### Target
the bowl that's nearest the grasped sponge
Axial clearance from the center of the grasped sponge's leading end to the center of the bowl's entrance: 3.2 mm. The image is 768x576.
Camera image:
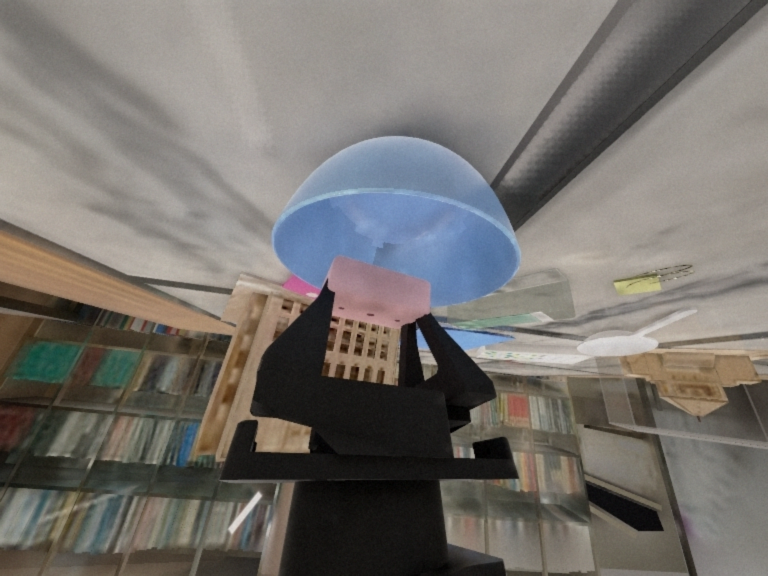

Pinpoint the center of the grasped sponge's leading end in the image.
(374, 280)
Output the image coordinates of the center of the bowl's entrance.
(391, 274)
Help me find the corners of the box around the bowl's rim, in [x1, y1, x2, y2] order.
[275, 193, 516, 307]
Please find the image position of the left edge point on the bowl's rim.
(282, 261)
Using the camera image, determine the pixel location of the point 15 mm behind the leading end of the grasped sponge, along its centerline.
(372, 301)
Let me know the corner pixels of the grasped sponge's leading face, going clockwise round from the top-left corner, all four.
(337, 252), (430, 279), (401, 300), (324, 281)
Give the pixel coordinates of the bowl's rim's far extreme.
(385, 305)
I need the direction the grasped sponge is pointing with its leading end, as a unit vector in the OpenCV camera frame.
[0.10, -0.90, 0.42]
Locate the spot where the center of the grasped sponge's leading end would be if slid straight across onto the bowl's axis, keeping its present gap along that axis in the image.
(391, 278)
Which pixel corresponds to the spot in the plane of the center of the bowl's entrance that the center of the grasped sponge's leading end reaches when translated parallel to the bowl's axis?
(375, 276)
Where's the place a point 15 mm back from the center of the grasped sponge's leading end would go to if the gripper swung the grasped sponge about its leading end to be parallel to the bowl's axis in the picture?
(372, 301)
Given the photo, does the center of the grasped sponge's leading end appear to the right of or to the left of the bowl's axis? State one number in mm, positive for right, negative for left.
-10.6
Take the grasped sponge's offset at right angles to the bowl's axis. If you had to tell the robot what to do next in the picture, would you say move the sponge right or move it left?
I'd say move it right.
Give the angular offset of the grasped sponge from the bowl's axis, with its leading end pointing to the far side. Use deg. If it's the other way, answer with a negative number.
4
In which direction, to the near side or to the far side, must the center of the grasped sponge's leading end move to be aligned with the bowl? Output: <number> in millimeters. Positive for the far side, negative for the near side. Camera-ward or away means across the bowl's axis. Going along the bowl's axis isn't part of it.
-6.7
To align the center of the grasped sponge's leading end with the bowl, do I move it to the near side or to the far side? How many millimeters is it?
6.7 mm to the near side
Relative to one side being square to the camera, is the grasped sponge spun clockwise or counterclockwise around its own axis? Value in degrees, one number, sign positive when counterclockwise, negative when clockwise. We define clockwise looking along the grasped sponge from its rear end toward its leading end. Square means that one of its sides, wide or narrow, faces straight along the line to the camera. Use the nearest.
-17
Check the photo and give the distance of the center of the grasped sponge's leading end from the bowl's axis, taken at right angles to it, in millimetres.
12.5
